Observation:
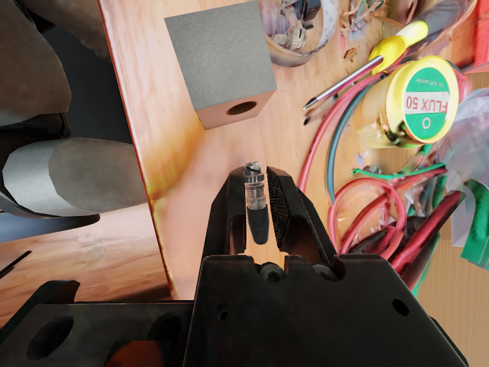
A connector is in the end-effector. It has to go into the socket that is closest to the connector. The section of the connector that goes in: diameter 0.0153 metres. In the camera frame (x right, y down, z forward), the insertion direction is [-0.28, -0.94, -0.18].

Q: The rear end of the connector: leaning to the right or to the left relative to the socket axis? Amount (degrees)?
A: 9.0° left
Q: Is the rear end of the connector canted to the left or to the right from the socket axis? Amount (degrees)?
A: 9.0° left
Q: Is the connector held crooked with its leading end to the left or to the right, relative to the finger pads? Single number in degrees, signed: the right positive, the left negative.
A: -7.8
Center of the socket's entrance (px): (241, 108)
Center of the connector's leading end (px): (251, 162)
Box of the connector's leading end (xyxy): [242, 161, 261, 164]
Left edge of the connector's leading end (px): (242, 164)
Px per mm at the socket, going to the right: 1.6
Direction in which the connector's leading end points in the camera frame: [-0.13, -0.97, -0.20]
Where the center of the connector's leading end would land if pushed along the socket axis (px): (236, 109)
